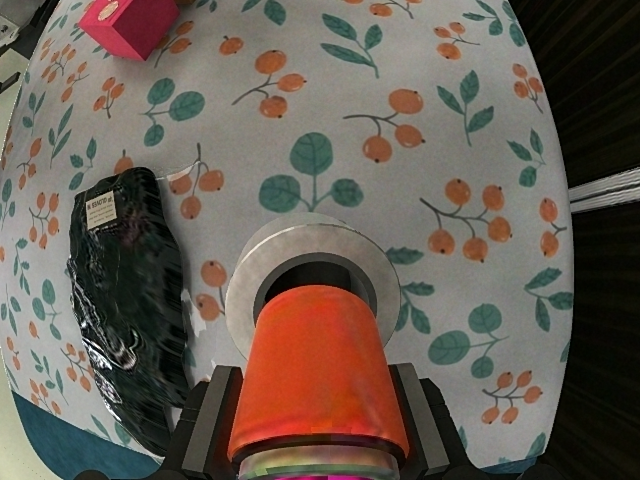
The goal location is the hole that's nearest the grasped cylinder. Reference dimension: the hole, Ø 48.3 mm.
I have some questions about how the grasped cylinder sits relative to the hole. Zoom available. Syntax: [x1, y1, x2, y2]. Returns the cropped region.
[140, 160, 460, 480]
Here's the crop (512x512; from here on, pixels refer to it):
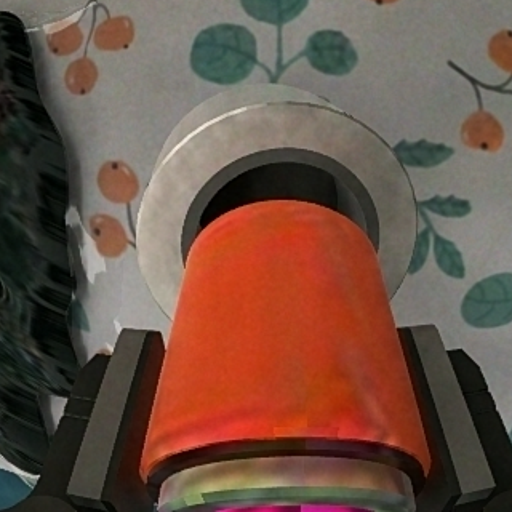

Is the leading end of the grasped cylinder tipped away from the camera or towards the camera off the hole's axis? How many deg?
towards, 11°

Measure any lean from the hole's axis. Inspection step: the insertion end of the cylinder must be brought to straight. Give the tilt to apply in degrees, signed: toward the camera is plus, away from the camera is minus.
-11°

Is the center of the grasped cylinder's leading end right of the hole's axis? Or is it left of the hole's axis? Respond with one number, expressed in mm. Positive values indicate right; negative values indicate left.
-2.6

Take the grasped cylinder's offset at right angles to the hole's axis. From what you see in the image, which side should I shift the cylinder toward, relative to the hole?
The right

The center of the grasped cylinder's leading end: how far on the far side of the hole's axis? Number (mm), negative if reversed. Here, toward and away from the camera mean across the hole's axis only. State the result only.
-3.6

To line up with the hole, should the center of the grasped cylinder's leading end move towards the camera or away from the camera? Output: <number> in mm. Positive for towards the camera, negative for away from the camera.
-3.6

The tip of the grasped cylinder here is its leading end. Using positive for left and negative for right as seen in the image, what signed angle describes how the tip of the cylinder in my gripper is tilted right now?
-11°

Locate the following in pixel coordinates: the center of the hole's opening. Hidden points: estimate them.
(283, 247)

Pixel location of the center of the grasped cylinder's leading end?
(282, 277)

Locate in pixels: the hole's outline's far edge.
(306, 315)

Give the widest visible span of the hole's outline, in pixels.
174 px

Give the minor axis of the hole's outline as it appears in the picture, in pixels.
156 px

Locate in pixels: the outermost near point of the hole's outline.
(256, 166)

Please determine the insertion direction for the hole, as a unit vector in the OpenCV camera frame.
[-0.16, -0.20, 0.97]

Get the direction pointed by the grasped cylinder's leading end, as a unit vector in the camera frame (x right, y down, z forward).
[-0.03, -0.43, 0.90]

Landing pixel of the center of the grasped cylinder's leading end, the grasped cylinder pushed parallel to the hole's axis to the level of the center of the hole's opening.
(270, 239)
